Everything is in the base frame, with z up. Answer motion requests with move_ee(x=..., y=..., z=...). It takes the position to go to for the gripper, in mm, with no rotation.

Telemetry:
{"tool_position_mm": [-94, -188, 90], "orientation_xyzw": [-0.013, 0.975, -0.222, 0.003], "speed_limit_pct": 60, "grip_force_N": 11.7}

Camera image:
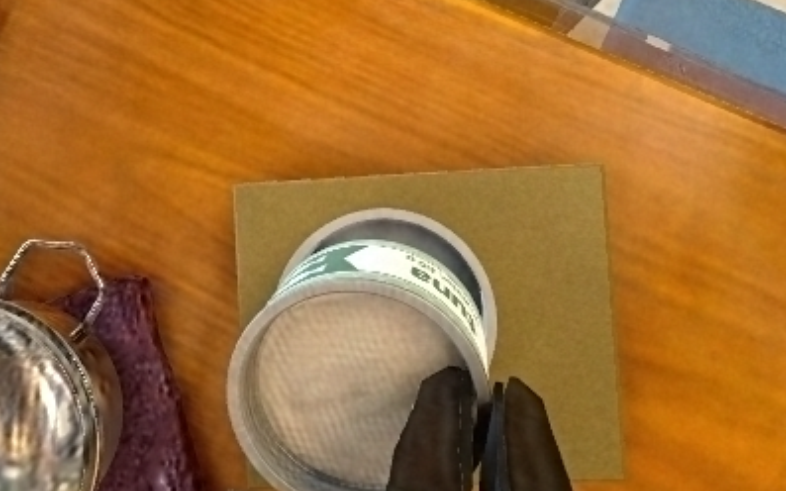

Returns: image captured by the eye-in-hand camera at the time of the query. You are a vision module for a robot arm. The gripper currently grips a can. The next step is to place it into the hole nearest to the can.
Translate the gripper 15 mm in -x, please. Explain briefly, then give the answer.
Now at [-94, -188, 90]
Move by [-15, 0, 0]
x: -94 - 15 = -109
y: -188 + 0 = -188
z: 90 + 0 = 90
Answer: move_ee(x=-109, y=-188, z=90)
